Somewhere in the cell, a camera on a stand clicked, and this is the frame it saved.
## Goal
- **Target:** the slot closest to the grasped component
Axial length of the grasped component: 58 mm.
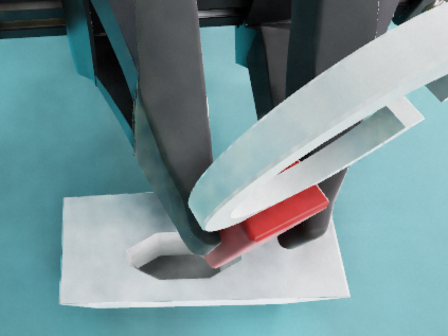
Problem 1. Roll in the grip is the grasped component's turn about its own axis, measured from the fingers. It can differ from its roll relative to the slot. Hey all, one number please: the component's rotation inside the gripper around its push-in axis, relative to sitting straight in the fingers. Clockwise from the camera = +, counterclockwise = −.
-24°

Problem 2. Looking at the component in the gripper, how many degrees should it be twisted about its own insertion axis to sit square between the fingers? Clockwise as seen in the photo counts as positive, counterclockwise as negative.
24°

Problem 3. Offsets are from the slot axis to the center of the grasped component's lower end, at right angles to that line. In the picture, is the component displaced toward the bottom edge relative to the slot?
No

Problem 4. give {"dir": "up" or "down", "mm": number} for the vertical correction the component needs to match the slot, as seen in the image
{"dir": "down", "mm": 3}
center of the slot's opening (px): (182, 254)
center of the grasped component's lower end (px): (224, 236)
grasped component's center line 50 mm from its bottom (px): (373, 100)
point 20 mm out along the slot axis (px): (186, 237)
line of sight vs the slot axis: 10°
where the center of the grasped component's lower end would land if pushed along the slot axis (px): (220, 243)
